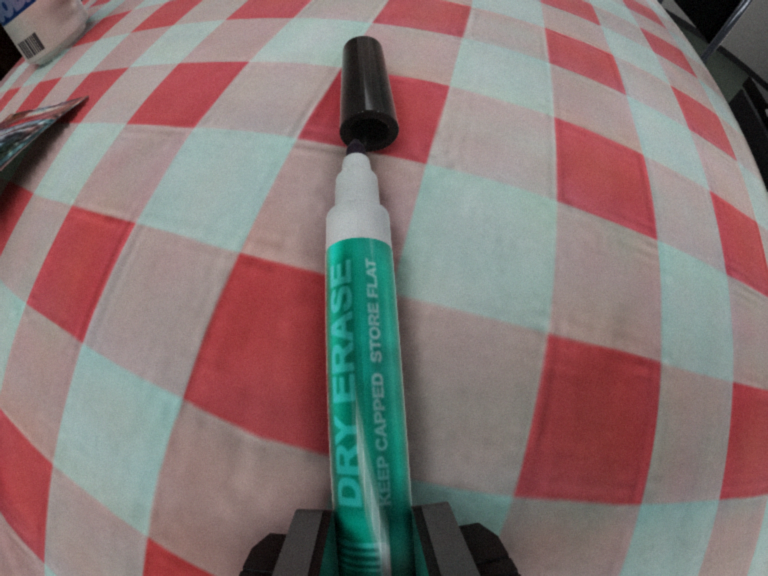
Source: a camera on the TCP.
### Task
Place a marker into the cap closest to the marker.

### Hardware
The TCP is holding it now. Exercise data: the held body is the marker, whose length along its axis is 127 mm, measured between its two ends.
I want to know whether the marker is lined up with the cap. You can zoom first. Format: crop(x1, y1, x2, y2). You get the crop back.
crop(290, 80, 420, 210)
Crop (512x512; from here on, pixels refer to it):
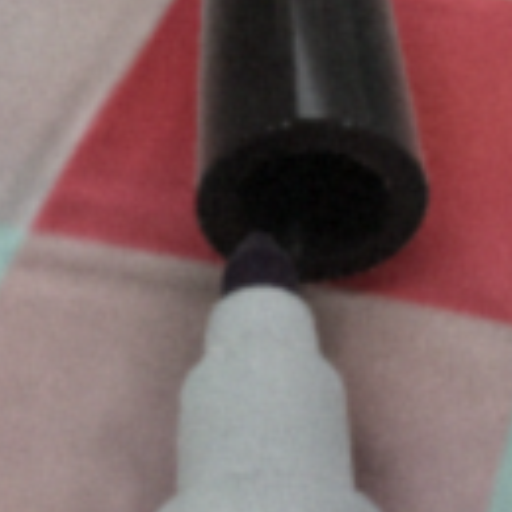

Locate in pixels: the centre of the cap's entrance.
(312, 208)

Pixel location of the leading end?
(258, 236)

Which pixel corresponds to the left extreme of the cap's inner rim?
(233, 214)

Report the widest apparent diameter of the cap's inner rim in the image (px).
157 px

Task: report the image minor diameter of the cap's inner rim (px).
107 px

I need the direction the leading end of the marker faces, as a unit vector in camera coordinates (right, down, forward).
[-0.06, -0.92, 0.38]

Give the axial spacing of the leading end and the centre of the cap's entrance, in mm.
1.0 mm

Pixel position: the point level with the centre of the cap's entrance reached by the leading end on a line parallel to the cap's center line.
(258, 227)

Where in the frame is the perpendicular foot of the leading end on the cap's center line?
(313, 217)

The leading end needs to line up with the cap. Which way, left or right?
right

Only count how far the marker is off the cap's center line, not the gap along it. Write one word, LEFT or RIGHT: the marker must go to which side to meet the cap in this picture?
RIGHT

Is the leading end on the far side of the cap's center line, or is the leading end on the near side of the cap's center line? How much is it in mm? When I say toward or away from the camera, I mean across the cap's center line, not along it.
far side, 1.6 mm

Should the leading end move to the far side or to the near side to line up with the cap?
near side

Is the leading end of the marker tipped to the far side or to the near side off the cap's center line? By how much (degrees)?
far side, 2.5°
